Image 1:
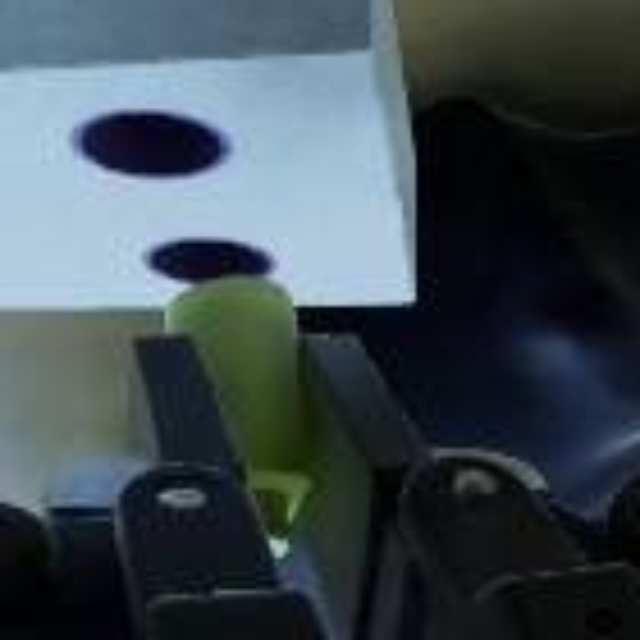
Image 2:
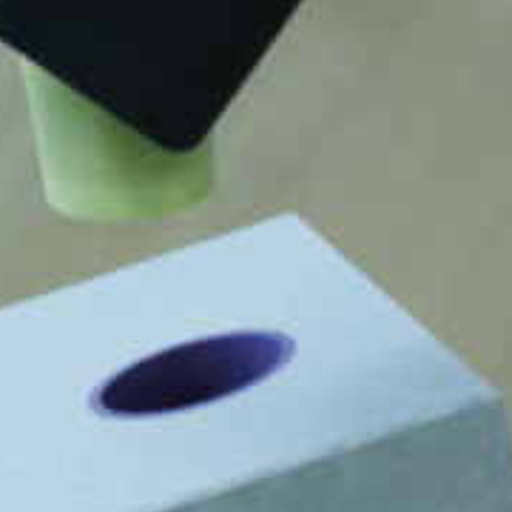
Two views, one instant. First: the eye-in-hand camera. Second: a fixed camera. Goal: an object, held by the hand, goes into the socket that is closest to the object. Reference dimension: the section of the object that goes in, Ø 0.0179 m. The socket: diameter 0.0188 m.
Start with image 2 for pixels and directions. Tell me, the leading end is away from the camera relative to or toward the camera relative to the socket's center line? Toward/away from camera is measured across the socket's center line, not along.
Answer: toward

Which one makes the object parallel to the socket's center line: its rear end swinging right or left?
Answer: left

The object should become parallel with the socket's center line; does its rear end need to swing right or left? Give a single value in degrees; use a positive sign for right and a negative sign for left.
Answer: -9.1

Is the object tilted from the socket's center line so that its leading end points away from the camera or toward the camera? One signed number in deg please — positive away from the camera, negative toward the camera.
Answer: 8.8

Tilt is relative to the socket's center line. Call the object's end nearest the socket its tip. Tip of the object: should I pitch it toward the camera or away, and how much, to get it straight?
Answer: Toward, 8.8°
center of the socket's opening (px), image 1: (150, 146)
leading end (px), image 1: (229, 308)
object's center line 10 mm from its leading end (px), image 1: (236, 380)
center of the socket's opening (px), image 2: (191, 373)
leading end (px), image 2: (133, 187)
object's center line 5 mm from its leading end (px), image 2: (127, 134)
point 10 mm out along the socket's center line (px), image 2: (163, 279)
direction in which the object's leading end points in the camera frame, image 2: [0.12, 0.86, 0.50]
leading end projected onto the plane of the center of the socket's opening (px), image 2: (199, 410)
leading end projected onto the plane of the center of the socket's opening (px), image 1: (238, 147)
